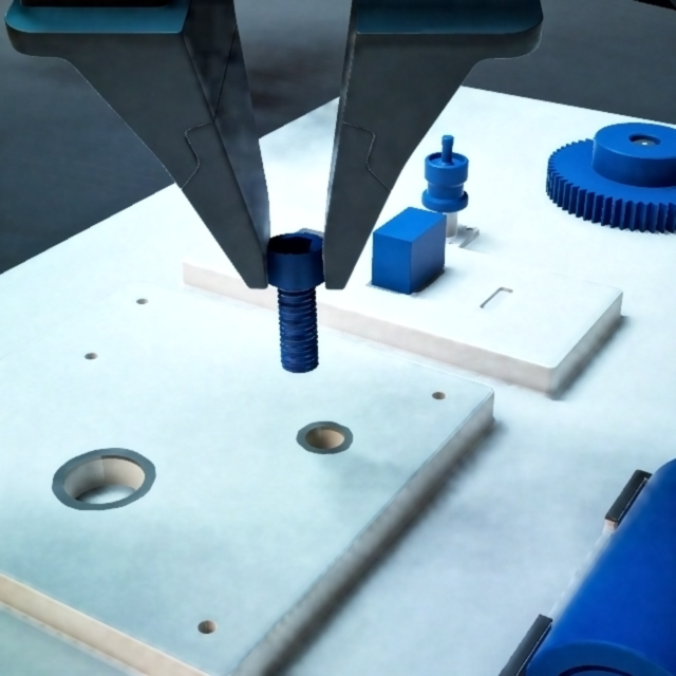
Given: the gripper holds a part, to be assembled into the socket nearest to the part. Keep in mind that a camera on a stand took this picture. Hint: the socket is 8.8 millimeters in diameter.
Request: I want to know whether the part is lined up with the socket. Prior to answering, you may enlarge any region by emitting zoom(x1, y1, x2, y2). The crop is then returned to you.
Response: zoom(180, 230, 440, 490)
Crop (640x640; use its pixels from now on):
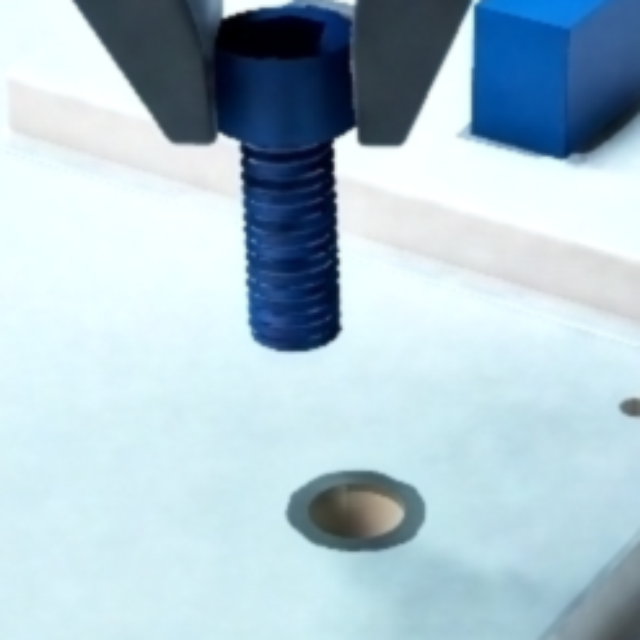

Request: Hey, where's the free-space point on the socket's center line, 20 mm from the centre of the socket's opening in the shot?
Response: (354, 321)

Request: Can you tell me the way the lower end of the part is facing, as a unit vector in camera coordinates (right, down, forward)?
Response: [0.02, 0.90, 0.43]

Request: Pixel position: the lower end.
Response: (294, 331)

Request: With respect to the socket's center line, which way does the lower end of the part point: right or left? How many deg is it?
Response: Right, 0.8 deg

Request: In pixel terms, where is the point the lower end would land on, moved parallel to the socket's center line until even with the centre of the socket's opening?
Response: (298, 507)

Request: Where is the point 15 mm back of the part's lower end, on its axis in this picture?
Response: (289, 174)

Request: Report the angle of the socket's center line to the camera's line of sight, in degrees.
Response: 55.2 deg

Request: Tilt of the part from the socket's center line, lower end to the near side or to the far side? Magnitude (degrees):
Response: Near side, 4.5 deg

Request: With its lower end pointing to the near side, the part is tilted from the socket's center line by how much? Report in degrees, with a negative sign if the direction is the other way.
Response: 4.5

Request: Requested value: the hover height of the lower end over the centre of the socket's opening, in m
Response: 0.0188 m

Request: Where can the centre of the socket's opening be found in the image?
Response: (356, 510)
